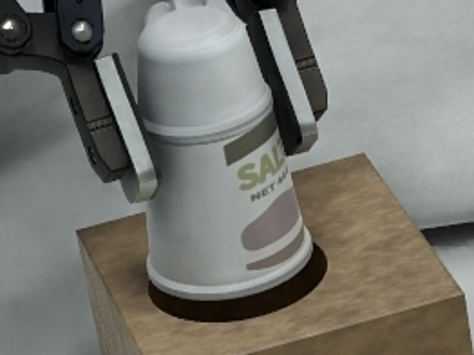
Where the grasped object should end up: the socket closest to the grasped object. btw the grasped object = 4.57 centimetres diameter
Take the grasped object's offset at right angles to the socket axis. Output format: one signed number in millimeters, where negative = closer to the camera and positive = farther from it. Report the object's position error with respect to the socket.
4.2

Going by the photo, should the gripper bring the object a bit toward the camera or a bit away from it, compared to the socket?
A bit toward the camera, 4.2 mm.

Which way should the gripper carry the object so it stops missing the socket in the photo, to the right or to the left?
It should carry it to the right.

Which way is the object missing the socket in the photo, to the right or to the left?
It's missing it to the left.

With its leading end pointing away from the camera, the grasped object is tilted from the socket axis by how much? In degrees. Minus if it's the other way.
0

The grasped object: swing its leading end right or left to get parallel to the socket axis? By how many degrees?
0°
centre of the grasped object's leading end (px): (230,259)
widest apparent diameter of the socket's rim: 182 px
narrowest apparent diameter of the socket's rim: 87 px
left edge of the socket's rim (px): (148,292)
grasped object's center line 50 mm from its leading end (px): (201,96)
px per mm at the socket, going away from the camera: 1.8
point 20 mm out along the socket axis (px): (225,211)
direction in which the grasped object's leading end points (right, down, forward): [0.16, 0.86, 0.49]
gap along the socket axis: 3.1 mm
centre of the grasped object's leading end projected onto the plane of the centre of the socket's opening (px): (231,269)
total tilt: 0°
